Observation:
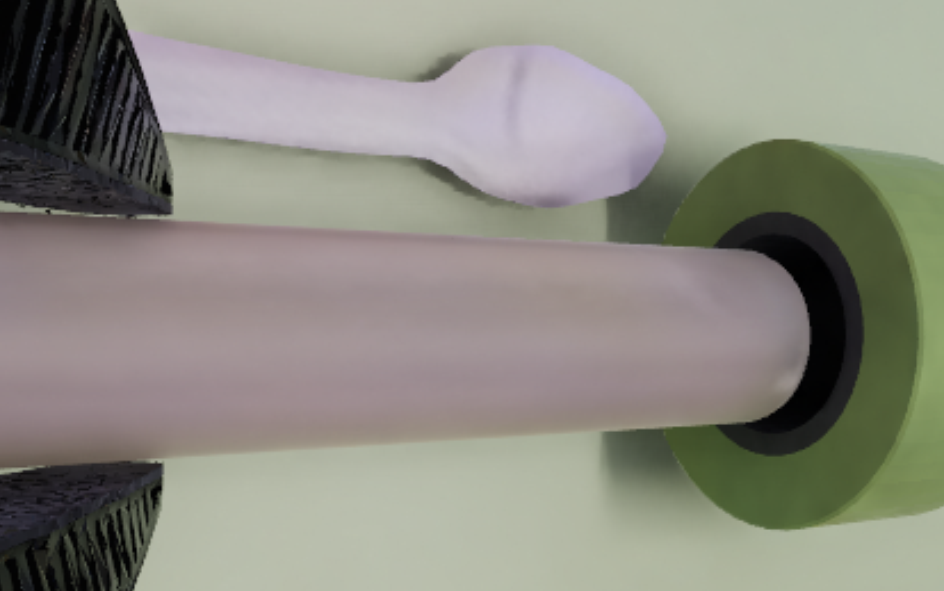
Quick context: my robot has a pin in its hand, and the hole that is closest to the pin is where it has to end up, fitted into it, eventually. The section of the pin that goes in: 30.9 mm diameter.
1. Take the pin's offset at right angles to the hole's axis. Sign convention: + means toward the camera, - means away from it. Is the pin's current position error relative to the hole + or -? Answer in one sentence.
The error is -.

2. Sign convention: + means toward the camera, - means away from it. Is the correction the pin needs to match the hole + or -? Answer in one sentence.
The correction is +.

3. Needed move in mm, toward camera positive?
3.1 mm
